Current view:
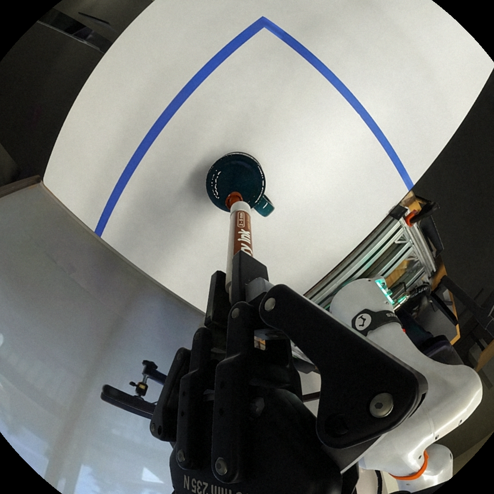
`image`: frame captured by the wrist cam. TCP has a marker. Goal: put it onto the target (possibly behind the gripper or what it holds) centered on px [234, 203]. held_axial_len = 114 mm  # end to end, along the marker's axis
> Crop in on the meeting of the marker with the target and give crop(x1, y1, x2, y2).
crop(200, 150, 300, 250)
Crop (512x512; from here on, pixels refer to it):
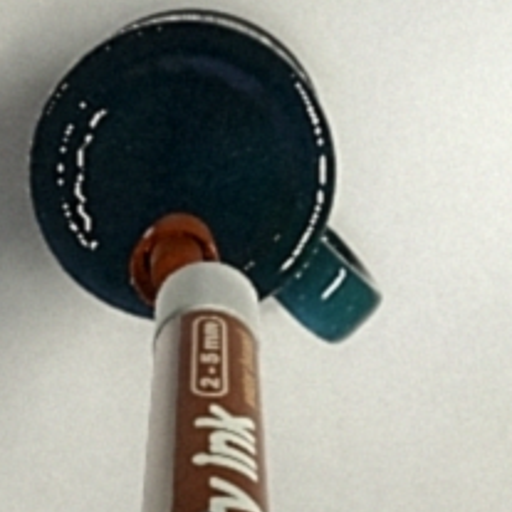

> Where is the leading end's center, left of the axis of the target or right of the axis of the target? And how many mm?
6.8 mm right

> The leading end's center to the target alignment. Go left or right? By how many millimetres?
6.8 mm left

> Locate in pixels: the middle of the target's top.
[174, 276]

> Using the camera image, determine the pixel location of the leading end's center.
[207, 306]

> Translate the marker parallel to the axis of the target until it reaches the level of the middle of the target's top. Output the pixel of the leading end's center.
[208, 276]

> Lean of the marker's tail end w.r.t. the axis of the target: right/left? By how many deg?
0°

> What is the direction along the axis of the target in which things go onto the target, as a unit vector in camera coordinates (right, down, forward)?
[-0.01, -0.43, 0.90]

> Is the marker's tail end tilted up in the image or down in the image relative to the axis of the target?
Down

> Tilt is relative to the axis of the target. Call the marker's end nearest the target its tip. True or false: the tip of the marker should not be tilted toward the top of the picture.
True

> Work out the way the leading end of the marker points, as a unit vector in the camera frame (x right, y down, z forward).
[-0.02, -0.62, 0.78]
